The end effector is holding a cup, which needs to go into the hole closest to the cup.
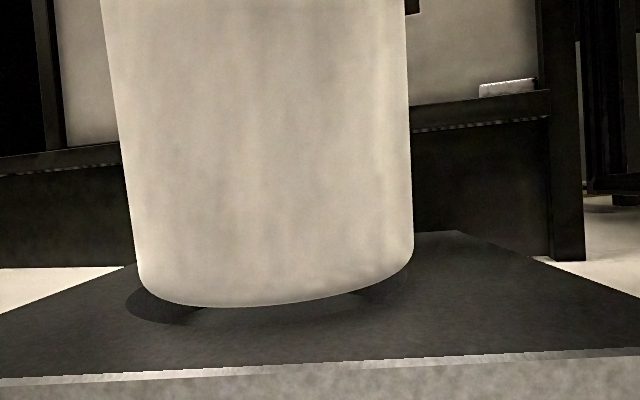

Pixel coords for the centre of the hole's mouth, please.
[272, 277]

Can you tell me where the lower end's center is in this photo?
[283, 271]

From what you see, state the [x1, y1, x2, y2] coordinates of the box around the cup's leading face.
[150, 248, 407, 312]

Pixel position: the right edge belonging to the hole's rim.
[399, 264]

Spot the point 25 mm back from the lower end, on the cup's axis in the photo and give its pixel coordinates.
[273, 169]

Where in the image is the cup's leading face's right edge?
[400, 257]

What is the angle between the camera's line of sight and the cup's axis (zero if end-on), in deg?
78 degrees

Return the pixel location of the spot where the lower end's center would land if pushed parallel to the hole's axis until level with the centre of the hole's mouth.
[283, 280]

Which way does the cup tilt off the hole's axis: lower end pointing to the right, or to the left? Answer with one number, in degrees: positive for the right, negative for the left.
1

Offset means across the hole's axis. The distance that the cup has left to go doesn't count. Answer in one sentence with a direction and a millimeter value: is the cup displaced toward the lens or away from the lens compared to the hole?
It is displaced 4.4 mm toward the lens.

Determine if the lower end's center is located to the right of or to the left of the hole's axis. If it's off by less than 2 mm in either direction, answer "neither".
Right

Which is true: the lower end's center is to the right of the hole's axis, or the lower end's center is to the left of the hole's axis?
Right
